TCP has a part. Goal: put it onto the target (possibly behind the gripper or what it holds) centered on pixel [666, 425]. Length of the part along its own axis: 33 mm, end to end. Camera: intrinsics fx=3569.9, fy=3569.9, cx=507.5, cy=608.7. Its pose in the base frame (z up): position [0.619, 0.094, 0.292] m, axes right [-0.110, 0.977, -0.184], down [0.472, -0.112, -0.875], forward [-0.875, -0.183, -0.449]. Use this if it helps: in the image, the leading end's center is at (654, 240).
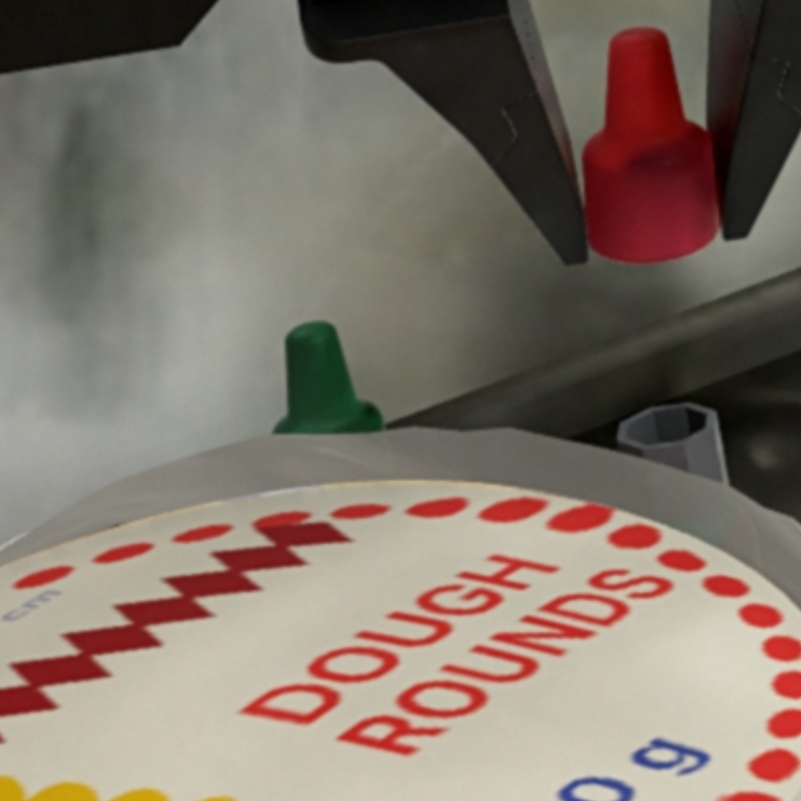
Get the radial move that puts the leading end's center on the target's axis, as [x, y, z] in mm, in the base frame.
[-6.5, -4.3, 0.0]
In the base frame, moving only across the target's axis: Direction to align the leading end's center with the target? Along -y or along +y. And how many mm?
4.3 mm -y
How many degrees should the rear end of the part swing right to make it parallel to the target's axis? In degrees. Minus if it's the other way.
-3
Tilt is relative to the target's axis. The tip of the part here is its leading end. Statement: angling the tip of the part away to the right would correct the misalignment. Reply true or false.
true
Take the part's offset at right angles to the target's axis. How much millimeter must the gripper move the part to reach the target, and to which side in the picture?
3.3 mm to the left
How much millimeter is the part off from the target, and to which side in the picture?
3.3 mm to the right
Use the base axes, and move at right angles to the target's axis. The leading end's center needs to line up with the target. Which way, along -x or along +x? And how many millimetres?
6.5 mm -x
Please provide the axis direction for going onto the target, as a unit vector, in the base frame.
[0.00, 0.00, -1.00]
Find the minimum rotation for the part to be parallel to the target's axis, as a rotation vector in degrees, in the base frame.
[3, 0, 0]
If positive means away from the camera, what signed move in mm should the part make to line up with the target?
+7.1 mm
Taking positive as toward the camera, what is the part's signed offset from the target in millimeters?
+7.1 mm
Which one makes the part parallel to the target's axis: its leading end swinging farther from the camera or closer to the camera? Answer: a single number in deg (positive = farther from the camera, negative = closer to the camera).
0
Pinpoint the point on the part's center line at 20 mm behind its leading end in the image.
(639, 118)
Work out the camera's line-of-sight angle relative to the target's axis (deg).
66
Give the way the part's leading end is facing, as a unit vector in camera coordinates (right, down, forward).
[0.13, 0.88, 0.45]
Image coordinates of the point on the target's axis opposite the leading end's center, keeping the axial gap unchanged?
(630, 227)
